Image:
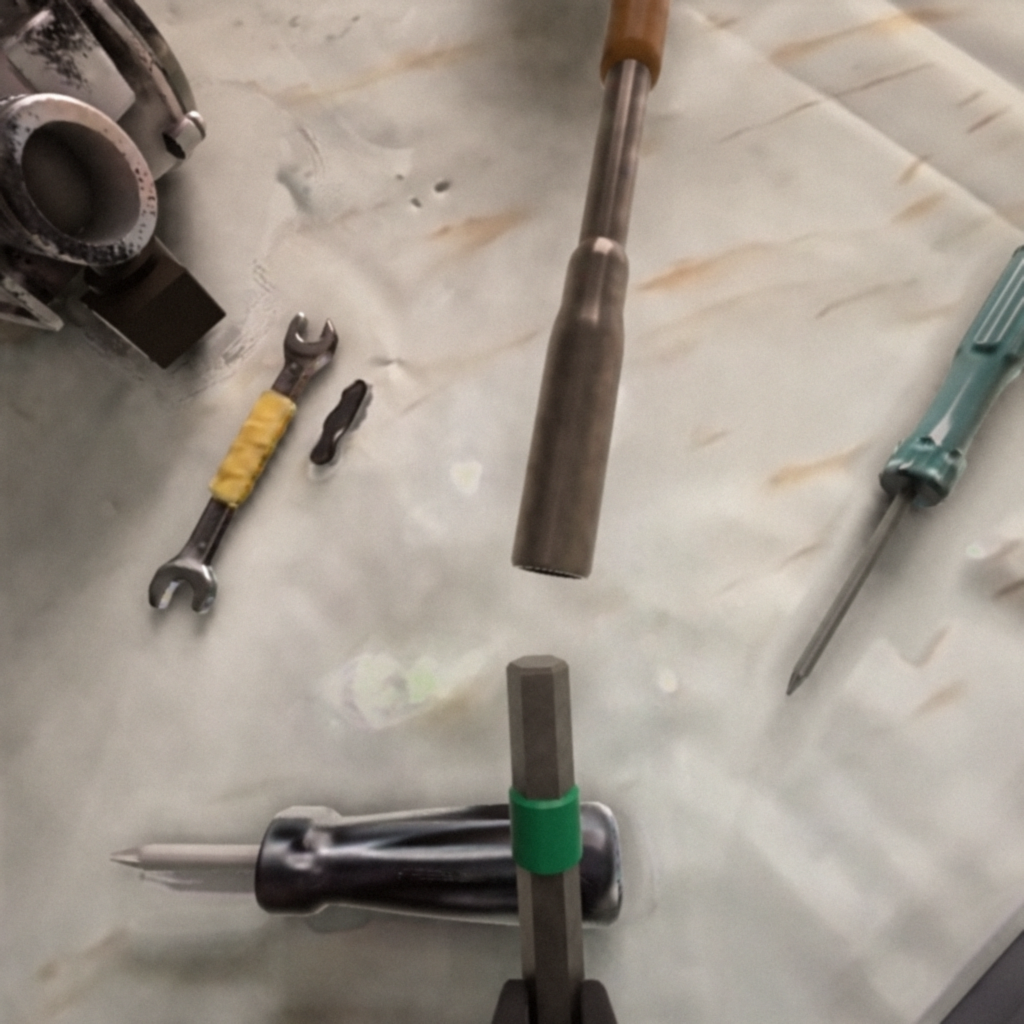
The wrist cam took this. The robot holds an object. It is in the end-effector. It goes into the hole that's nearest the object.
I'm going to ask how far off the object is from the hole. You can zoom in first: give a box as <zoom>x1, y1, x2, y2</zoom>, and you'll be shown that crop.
<zoom>300, 470, 740, 910</zoom>
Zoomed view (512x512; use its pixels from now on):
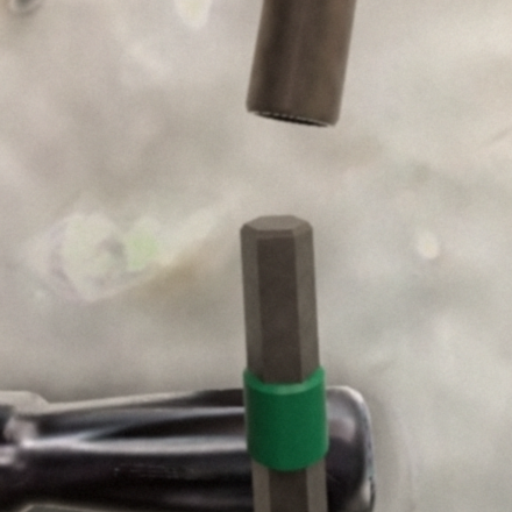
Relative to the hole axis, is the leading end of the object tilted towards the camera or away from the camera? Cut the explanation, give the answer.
towards
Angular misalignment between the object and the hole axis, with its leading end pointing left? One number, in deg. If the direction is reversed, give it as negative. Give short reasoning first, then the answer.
Leading end at (275, 222)
30 mm back along its center line: (288, 459)
If it were straight, that would be at (235, 478)
The difference has a component of 51.1 px right
At about 8.23 px/mm, that's 51.1 / 8.23 = 6.2 mm
Its tail end leans asin(6.2 / 30) = 12° that way, so its leading end points left
=> 12
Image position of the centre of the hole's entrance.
(290, 119)
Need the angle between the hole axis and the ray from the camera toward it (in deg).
86°
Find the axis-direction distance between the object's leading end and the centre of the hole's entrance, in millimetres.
13.1 mm
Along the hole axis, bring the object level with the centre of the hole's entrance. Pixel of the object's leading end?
(292, 120)
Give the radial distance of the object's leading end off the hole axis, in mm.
0.2 mm
